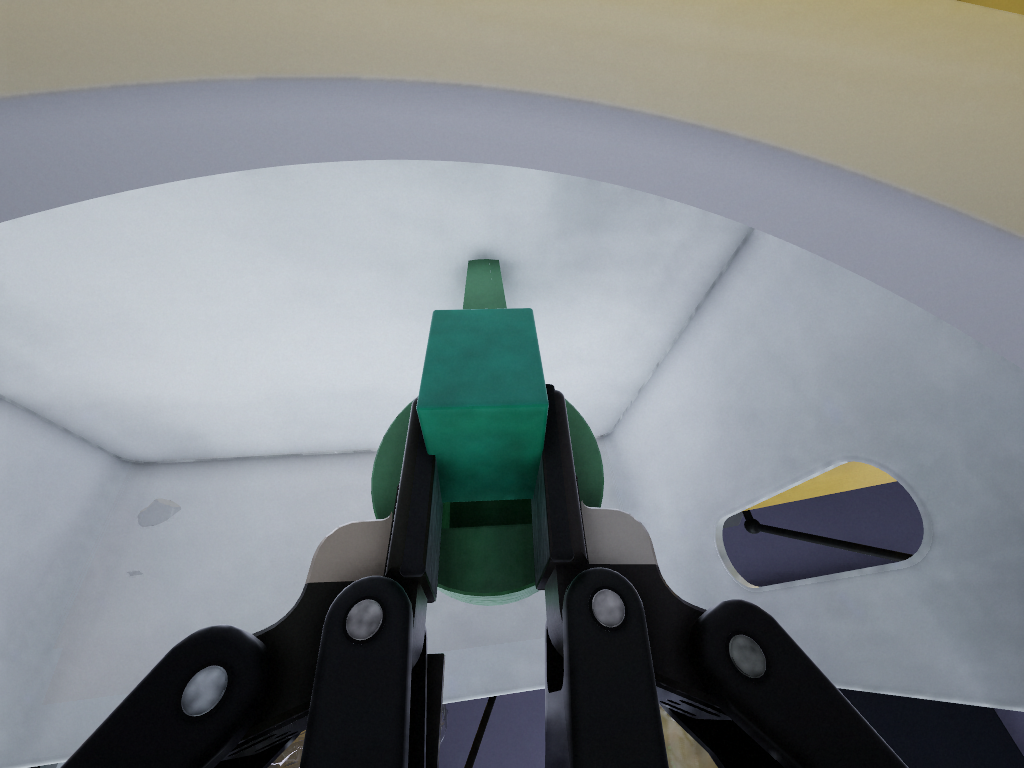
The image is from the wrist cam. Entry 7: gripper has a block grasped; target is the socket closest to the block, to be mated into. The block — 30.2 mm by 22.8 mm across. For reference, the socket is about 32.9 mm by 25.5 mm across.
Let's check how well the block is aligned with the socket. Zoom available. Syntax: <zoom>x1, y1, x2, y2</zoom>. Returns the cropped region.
<zoom>340, 290, 670, 620</zoom>
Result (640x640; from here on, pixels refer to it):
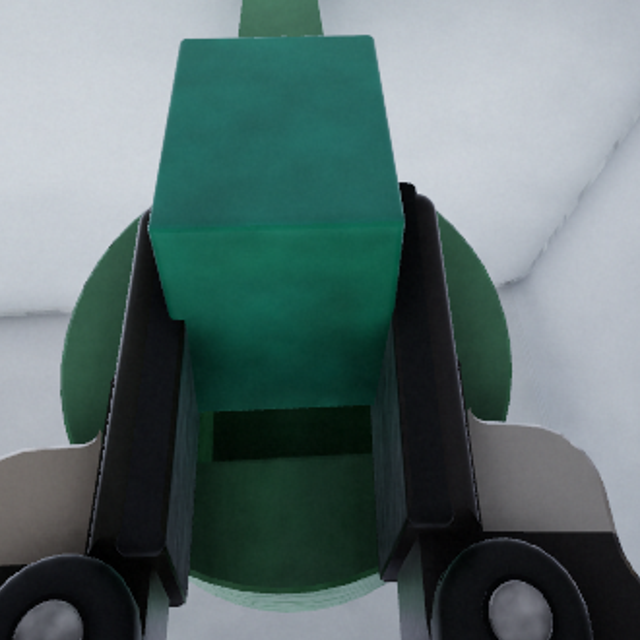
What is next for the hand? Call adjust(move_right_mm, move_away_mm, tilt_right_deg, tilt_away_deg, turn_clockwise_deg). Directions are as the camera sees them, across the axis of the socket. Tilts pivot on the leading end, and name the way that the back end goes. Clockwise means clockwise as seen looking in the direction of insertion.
adjust(-0.3, -0.8, -1, -12, 0)
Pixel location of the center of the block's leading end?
[287, 306]
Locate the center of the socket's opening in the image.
[288, 338]
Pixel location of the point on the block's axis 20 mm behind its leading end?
[281, 202]
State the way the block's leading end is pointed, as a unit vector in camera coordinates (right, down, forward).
[-0.01, 0.72, 0.70]
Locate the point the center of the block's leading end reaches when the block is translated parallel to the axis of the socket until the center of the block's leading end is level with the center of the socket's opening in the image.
[289, 332]
